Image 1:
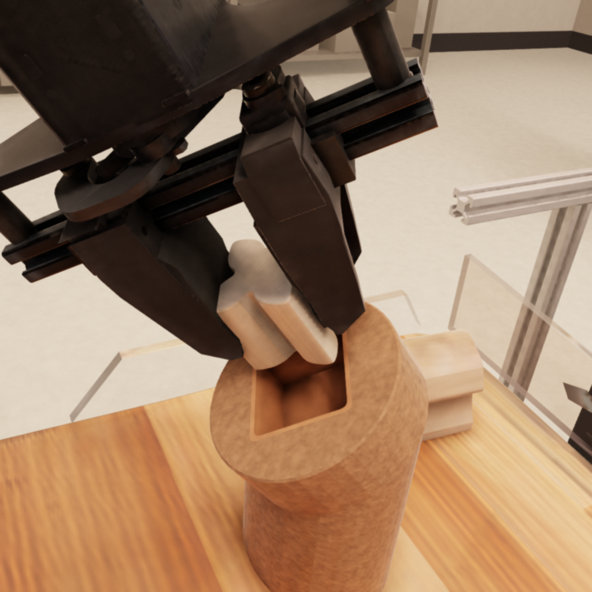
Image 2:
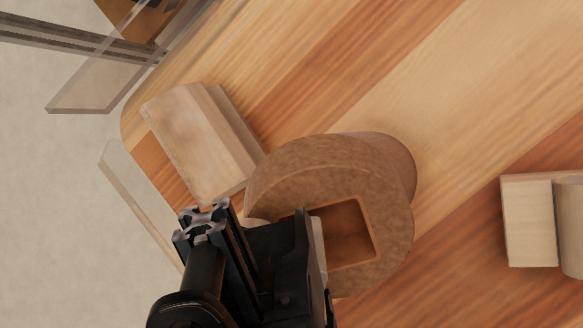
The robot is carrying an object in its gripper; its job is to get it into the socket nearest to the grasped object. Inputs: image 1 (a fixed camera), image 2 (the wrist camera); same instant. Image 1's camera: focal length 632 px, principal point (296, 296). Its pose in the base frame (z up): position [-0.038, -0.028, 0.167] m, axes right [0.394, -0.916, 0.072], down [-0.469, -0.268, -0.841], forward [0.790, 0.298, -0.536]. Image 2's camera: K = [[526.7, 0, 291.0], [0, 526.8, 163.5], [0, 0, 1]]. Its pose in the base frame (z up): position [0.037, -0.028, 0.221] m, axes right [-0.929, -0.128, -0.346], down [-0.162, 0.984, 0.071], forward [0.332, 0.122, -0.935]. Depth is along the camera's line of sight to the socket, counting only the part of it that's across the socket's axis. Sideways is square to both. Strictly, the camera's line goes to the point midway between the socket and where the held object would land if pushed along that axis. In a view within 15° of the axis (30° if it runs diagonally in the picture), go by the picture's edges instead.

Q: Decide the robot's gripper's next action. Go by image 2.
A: Turn the object 17° counterclockwise, as seen from its tail end. Move the object 14.5 mm right and 0.5 mm closer to the camera. Then slide it straight in.
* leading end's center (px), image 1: (304, 329)
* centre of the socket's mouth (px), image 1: (298, 379)
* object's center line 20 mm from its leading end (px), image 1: (267, 280)
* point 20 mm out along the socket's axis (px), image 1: (257, 333)
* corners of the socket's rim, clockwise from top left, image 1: (255, 357), (340, 325), (349, 405), (254, 437)
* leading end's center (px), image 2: (282, 247)
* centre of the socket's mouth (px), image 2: (328, 238)
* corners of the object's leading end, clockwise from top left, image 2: (239, 217), (321, 213), (321, 275), (246, 278)
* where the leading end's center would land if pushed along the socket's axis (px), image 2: (282, 244)
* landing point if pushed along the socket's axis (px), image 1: (307, 332)
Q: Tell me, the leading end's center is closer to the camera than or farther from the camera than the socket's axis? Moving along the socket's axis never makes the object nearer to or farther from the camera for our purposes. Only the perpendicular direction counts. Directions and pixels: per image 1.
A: farther
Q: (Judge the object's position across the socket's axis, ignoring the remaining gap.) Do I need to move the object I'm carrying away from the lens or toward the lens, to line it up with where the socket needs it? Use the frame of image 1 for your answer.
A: I need to move it toward the lens.
